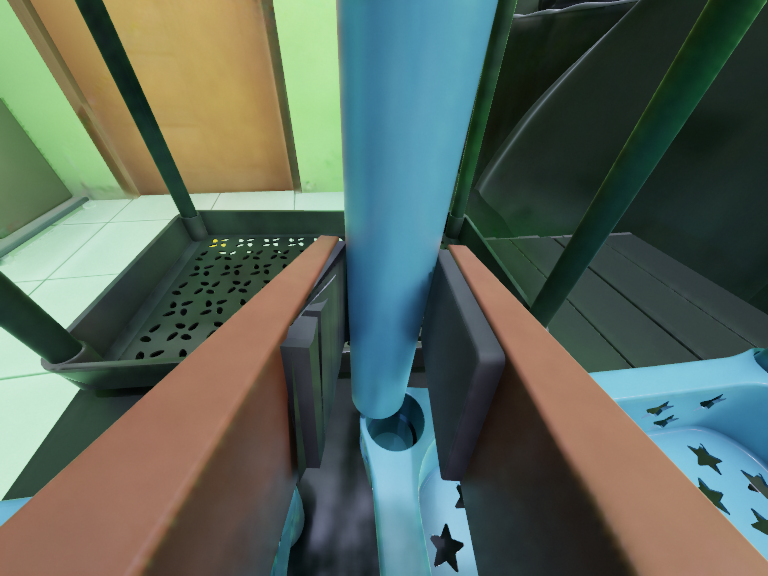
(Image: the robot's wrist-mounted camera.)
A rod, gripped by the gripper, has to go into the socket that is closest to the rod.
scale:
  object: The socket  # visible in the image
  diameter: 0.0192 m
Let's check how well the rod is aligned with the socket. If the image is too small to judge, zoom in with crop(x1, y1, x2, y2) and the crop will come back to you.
crop(270, 230, 530, 490)
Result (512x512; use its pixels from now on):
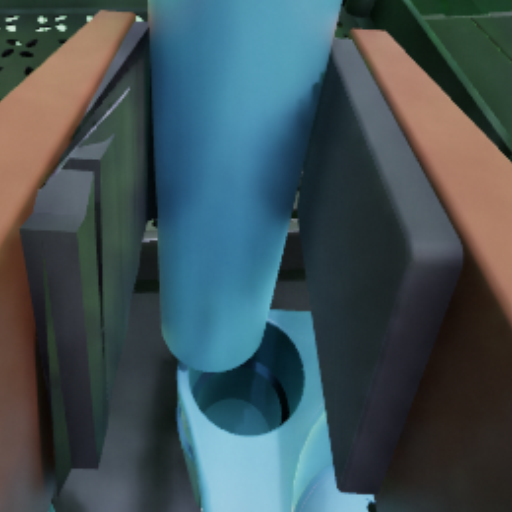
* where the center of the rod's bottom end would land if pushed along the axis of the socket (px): (211, 333)
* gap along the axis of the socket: 3.3 mm
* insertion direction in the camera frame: [-0.05, 0.74, 0.67]
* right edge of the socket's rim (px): (304, 379)
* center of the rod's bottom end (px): (212, 324)
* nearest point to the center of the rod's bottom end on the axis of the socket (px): (247, 361)
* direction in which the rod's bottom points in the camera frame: [-0.07, 0.79, 0.60]
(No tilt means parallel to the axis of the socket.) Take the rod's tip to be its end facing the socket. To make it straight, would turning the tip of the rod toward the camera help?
No
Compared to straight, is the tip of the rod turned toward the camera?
Yes
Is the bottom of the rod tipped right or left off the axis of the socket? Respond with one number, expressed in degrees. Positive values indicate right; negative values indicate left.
0
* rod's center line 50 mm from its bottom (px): (235, 83)
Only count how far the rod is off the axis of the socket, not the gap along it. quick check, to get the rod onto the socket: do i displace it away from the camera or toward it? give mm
toward the camera, 5.3 mm
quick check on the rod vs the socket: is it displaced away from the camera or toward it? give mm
away from the camera, 5.3 mm
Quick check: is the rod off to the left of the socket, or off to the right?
It's off to the left.
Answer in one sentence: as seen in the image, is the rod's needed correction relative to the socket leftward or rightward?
Its needed correction is rightward.
